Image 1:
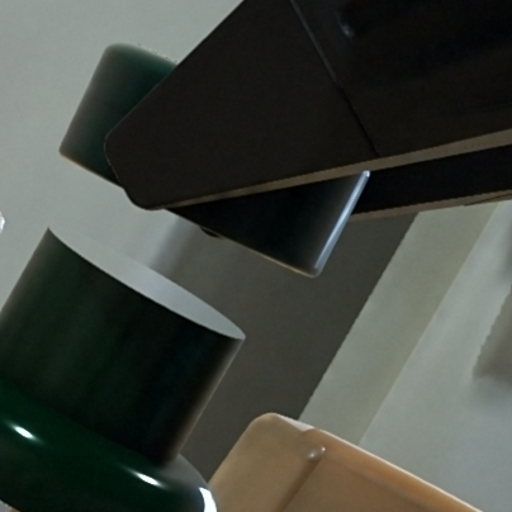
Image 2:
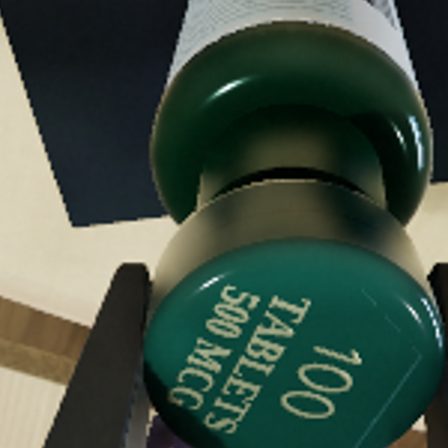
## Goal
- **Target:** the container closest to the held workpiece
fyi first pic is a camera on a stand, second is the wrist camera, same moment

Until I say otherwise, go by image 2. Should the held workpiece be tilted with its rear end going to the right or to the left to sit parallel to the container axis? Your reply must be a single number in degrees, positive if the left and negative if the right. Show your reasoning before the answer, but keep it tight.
Leading end at (288, 297)
10 mm back along its center line: (292, 340)
If it were straight, that would be at (288, 345)
The difference has a component of 4.3 px to the right
At about 7.37 px/mm, that's 4.3 / 7.37 = 0.6 mm
Its rear end leans asin(0.6 / 10) = 3° that way, so its leading end points to the left
Final answer: 3
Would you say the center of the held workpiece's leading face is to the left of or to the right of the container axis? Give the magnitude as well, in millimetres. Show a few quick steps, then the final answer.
Leading end at (288, 297), container at (291, 252)
Gap along the axis ≈ 10.4 mm
Pushed straight on, it lands at (289, 253)
Its miss has a component of 2.0 px to the left
Scale that way ≈ 6.5 px/mm
Offset = 2.0 / 6.5 = 0.3 mm
Final answer: 0.3 mm left
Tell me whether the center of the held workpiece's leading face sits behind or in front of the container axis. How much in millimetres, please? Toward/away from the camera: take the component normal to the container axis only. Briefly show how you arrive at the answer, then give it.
Image 2: leading end at (288, 297), container at (291, 252)
Image 1: leading end at (186, 216), container at (147, 281)
Let g be the gap along the axis, d the offset away from image 2's camera, and s the offset to the right in image 2
s ≈ -0.3 mm
In image 2 it looks 6.6 mm out along the axis: 0.61 g + 0.79 d = 6.6
In image 1 it looks 10.3 mm out along the axis: 0.99 g - 0.02 d + 0.11 s = 10.3
Solving: g = 10.4 mm, d = 0.3 mm
Final answer: 0.3 mm behind
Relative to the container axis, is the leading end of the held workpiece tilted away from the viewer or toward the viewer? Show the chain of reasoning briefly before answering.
Leading end at (288, 297)
10 mm back along its center line: (292, 340)
If it were straight, that would be at (288, 345)
The difference has a component of 4.5 px toward the viewer
At about 5.36 px/mm, that's 4.5 / 5.36 = 0.8 mm
Its rear end leans asin(0.8 / 10) = 5° that way, so its leading end points away from the viewer
Final answer: away
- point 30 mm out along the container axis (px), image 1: (256, 91)
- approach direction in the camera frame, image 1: [-0.50, 0.86, 0.11]
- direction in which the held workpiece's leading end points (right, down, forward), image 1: [-0.44, 0.90, 0.03]
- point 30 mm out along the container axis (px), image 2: (289, 394)
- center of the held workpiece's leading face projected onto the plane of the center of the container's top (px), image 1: (148, 282)
